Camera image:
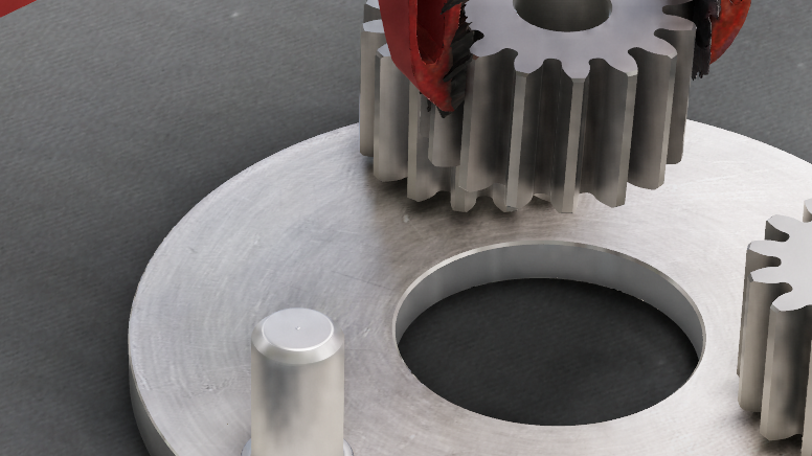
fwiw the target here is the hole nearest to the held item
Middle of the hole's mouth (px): (549, 330)
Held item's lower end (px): (551, 138)
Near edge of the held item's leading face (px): (547, 214)
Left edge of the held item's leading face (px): (419, 129)
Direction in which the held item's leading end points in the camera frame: [-0.05, 0.80, 0.59]
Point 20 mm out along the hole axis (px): (554, 230)
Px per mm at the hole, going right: 6.1
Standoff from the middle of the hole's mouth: 33.5 mm
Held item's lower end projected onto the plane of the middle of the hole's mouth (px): (543, 307)
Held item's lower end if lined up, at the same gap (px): (557, 160)
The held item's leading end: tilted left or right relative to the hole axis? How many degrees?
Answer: Left, 2 degrees
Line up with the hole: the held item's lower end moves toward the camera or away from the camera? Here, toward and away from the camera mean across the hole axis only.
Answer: Toward
